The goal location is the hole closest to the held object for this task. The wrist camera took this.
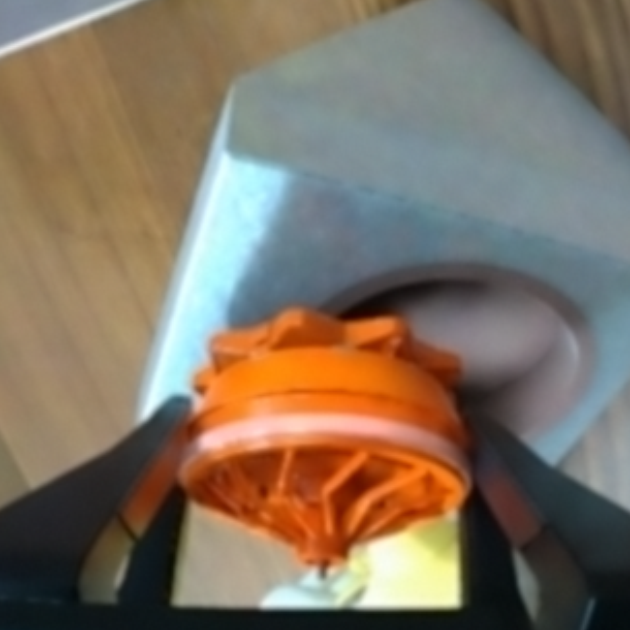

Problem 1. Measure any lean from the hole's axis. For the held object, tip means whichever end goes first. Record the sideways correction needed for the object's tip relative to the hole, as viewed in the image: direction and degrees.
Left, 3°
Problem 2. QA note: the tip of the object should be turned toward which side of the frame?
Left
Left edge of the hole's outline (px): (304, 385)
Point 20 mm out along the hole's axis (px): (449, 458)
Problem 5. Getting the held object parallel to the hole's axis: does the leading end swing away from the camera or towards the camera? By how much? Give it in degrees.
Away, 14 degrees
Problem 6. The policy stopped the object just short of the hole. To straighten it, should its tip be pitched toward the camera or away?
Its tip should be pitched away from the camera.
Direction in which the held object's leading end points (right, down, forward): [0.03, -0.90, 0.44]
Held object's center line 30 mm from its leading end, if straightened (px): (328, 513)
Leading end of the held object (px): (328, 375)
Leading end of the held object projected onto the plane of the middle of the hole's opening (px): (327, 343)
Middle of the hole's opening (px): (441, 377)
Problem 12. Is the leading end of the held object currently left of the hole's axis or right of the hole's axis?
Left
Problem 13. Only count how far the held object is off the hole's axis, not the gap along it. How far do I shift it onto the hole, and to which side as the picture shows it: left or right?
22.0 mm to the right
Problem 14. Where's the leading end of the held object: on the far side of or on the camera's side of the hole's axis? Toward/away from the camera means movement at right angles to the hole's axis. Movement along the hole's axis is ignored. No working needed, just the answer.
Camera's side
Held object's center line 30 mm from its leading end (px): (323, 530)
